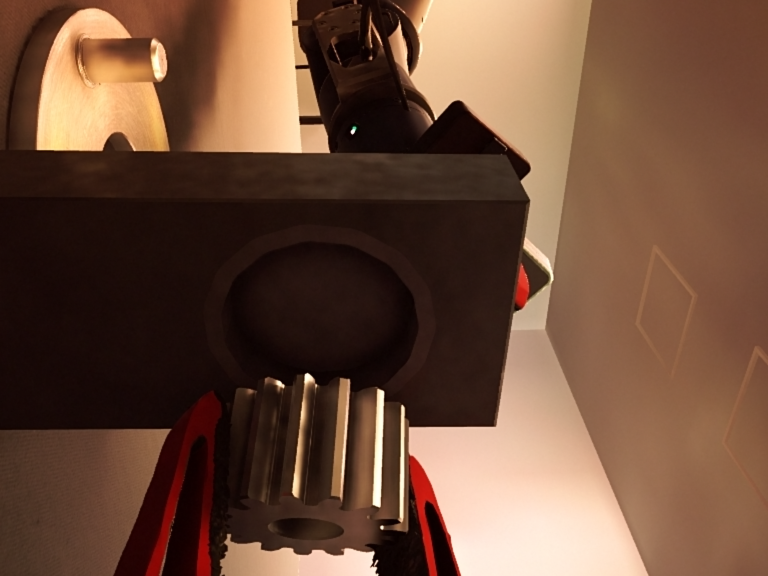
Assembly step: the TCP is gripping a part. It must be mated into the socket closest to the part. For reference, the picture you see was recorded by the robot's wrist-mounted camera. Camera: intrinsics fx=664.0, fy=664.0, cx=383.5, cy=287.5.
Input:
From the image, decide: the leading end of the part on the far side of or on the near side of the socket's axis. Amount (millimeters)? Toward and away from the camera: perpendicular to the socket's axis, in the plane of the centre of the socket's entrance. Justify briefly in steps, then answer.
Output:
Leading end at (317, 417), socket at (320, 328)
Gap along the axis ≈ 15.0 mm
Pushed straight in, it lands at (320, 375)
Its miss has a component of 47.2 px to the far side
Scale that way ≈ 3.28 px/mm
Offset = 47.2 / 3.28 = 14.4 mm
Answer: 14.4 mm to the far side
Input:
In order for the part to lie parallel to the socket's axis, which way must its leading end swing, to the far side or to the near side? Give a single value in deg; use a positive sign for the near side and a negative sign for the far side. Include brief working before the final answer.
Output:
If it were straight, the part would be seen about 43° from end-on
It's seen about 65° from end-on
Its back end leans 65 - 43 = 22° to the far side, so its leading end points to the near side
Answer: -22
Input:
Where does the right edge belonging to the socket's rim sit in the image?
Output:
(417, 335)
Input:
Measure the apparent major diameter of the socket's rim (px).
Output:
197
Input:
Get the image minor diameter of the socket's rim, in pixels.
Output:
160
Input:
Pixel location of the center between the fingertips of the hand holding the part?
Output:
(320, 439)
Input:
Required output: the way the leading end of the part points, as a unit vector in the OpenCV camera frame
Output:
[0.03, -0.81, 0.59]
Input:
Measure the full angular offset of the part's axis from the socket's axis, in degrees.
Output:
22
